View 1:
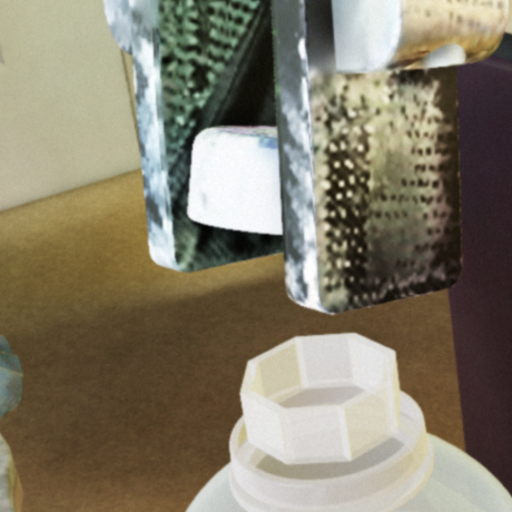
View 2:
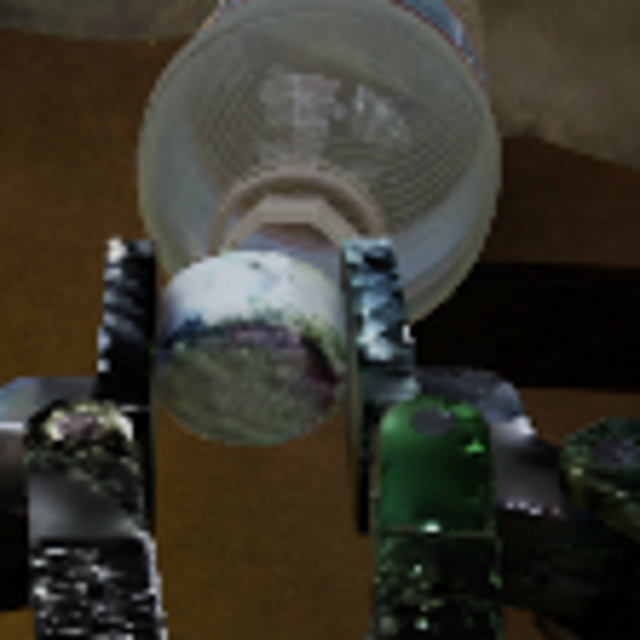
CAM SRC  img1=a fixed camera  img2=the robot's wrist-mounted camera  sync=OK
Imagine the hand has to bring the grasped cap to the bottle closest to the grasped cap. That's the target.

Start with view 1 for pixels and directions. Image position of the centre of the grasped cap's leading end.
[296, 222]
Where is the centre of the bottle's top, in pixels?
[318, 371]
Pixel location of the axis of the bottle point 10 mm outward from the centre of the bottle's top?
[308, 305]
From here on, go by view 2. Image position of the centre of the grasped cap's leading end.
[251, 326]
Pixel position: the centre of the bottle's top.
[289, 277]
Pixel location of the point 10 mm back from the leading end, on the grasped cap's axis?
[252, 379]
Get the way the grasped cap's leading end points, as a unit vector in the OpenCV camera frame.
[-0.04, -0.47, 0.88]
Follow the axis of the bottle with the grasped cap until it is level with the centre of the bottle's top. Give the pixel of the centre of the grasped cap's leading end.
[270, 264]
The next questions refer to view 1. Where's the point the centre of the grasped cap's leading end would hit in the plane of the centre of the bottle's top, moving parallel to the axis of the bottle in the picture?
[319, 384]
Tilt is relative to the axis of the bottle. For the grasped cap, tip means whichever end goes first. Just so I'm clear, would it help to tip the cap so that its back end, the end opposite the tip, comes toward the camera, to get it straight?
Yes
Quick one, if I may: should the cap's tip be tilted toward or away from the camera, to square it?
Away
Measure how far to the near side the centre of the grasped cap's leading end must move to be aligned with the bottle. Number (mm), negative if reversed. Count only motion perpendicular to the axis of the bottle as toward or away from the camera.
-3.4
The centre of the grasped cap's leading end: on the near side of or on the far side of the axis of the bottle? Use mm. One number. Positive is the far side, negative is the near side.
-3.4
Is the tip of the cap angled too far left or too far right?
Too far left
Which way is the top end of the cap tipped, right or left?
It's tipped right.
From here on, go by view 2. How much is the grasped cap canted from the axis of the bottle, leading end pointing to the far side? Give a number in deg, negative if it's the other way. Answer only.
-17
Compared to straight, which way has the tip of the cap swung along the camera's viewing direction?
Toward the camera
